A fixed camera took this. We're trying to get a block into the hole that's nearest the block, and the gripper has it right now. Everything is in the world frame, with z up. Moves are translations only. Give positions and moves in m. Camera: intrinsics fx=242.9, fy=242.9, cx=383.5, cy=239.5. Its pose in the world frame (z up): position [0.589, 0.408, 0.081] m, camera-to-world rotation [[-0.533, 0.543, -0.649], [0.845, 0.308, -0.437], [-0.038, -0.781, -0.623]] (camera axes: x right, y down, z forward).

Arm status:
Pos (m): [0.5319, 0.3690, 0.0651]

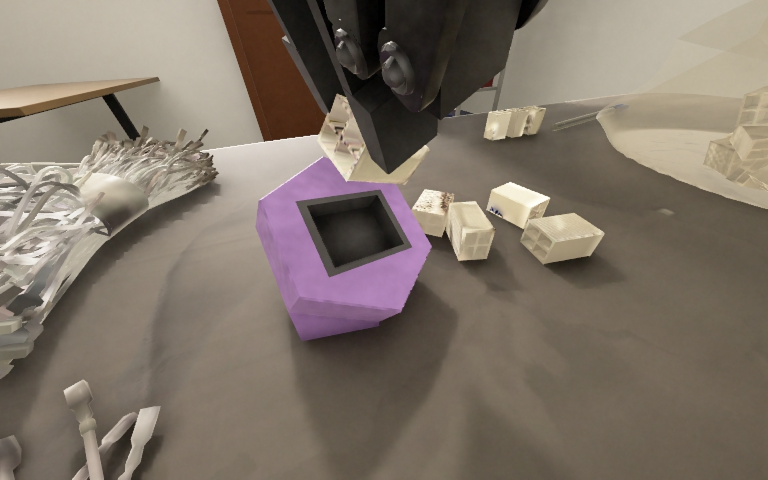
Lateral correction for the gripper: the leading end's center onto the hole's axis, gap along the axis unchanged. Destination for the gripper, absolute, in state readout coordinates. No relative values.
[0.5368, 0.3780, 0.0587]
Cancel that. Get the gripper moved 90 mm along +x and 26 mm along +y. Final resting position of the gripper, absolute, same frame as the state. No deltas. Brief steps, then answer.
Now at [0.5319, 0.3690, 0.0651]
Move by [0.0900, 0.0260, 0.0000]
x: 0.5319 + 0.0900 = 0.6219
y: 0.3690 + 0.0260 = 0.3950
z: 0.0651 + 0.0000 = 0.0651
So: [0.6219, 0.3950, 0.0651]
